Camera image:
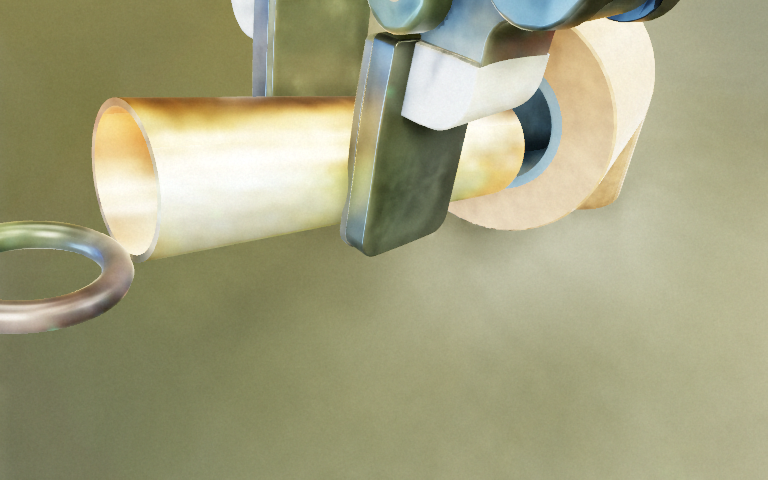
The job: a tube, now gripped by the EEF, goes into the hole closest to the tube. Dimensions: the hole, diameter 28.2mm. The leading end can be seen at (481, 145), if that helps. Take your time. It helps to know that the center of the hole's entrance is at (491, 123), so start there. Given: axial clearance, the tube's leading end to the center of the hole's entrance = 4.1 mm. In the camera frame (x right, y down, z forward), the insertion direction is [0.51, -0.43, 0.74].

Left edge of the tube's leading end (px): (444, 135)
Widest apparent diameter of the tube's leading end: 100 px
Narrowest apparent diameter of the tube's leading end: 80 px
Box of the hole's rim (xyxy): [437, 62, 551, 180]
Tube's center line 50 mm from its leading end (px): (311, 163)
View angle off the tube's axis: 36.6°
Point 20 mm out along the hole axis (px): (455, 151)
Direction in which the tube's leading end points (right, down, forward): [0.71, -0.17, 0.68]
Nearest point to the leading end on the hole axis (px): (485, 128)
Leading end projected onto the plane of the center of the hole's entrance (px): (488, 140)
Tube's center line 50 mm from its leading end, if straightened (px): (367, 238)
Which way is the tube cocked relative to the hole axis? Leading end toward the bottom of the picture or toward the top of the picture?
Down
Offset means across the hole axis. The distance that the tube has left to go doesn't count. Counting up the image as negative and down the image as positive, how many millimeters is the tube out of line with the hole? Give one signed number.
+4.2 mm
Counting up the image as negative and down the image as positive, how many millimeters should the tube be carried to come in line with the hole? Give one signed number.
-4.2 mm
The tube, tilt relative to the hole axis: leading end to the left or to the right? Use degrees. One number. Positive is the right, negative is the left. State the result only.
15.5
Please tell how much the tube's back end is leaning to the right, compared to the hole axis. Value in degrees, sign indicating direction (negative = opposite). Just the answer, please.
-15.5
